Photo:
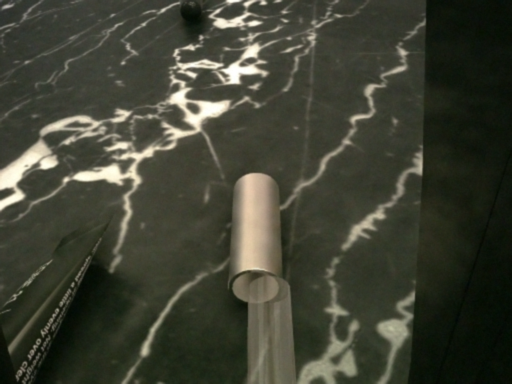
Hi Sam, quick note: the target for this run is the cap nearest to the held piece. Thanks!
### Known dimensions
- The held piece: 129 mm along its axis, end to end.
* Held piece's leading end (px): (269, 289)
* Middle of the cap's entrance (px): (255, 288)
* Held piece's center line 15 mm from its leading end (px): (270, 340)
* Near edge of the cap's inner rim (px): (255, 272)
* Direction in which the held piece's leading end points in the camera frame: [0.00, -0.66, 0.76]
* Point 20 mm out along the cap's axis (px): (255, 354)
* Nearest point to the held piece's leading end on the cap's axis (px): (255, 296)
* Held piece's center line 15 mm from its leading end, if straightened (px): (269, 339)

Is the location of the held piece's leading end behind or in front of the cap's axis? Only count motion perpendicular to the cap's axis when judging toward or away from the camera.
In front

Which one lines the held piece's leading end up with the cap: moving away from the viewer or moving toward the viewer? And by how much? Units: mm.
2.5 mm away
